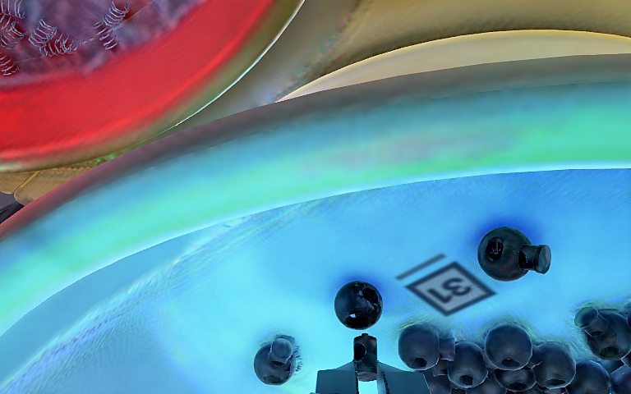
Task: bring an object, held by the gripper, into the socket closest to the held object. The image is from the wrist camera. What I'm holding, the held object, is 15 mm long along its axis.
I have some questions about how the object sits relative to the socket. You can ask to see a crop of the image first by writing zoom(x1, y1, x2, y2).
zoom(310, 270, 420, 380)
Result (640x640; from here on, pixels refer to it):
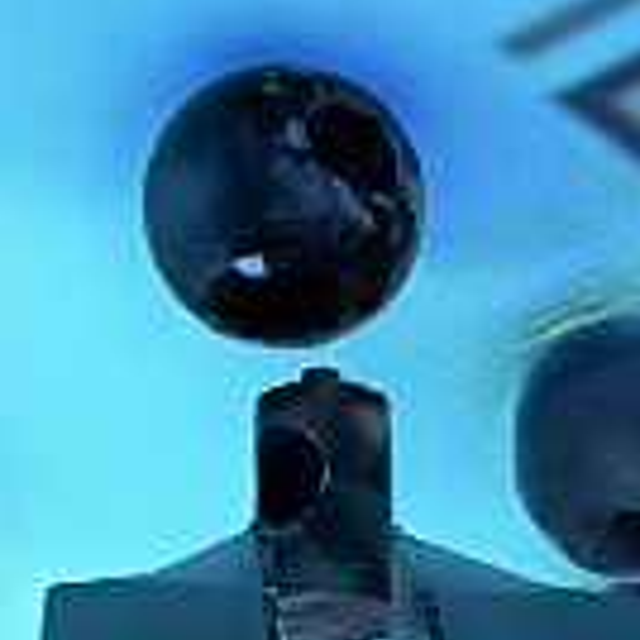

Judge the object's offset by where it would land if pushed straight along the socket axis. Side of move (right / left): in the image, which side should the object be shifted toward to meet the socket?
Left

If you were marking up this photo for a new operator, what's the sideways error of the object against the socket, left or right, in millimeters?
Right, 2.6 mm

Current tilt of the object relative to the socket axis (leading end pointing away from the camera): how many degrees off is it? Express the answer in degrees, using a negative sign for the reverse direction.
-9.3

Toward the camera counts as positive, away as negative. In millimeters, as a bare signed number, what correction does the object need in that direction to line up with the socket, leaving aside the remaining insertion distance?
-3.2

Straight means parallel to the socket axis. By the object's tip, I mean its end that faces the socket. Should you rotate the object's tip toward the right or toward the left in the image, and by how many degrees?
Toward the right, 2.0°

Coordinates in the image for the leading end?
[321, 373]

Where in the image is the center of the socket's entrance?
[280, 297]

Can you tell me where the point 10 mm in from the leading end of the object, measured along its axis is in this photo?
[324, 532]

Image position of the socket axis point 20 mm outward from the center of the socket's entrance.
[272, 584]

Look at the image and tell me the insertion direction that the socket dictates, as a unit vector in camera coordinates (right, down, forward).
[0.07, -0.71, 0.70]

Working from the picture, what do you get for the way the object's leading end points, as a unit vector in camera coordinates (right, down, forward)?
[0.03, -0.81, 0.58]

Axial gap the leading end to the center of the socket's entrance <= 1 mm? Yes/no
no

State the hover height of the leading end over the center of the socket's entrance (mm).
7.5

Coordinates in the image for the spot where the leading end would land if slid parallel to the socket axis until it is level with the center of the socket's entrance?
[323, 269]

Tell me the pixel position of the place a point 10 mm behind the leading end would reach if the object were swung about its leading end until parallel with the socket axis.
[318, 520]
